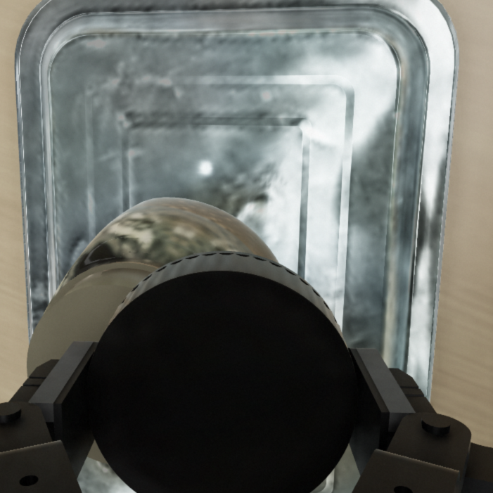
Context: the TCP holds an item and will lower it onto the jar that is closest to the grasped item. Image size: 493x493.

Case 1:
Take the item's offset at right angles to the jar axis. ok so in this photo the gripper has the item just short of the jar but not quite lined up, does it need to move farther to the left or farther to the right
farther to the left

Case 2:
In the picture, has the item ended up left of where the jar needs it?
No

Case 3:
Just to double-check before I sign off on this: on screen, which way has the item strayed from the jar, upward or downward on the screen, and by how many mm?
Upward, 8.5 mm

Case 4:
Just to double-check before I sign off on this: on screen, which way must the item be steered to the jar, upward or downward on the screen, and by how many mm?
Downward, 8.5 mm

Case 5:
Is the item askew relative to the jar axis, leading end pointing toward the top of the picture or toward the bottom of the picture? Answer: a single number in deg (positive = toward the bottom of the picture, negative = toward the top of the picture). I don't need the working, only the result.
-2

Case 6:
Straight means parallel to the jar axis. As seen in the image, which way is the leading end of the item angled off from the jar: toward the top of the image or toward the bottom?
top

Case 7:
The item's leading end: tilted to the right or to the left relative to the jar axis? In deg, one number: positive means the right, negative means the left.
-10

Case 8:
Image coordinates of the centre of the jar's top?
[114, 378]

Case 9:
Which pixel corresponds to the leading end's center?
[223, 368]

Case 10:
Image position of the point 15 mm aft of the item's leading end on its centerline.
[222, 394]

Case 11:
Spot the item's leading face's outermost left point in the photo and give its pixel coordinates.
[103, 368]

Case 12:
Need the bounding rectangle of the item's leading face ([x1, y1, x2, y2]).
[104, 250, 345, 476]

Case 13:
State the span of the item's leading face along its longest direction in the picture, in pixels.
242 px

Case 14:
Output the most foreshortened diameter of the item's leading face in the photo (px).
225 px

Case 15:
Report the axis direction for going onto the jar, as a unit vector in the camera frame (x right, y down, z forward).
[0.20, -0.19, 0.96]

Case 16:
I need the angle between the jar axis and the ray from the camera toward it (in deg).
32°

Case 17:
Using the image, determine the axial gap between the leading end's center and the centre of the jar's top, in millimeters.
7.2 mm

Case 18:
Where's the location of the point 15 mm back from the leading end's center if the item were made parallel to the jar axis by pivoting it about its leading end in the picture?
[211, 392]

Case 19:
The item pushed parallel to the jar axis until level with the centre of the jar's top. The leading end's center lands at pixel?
[229, 358]
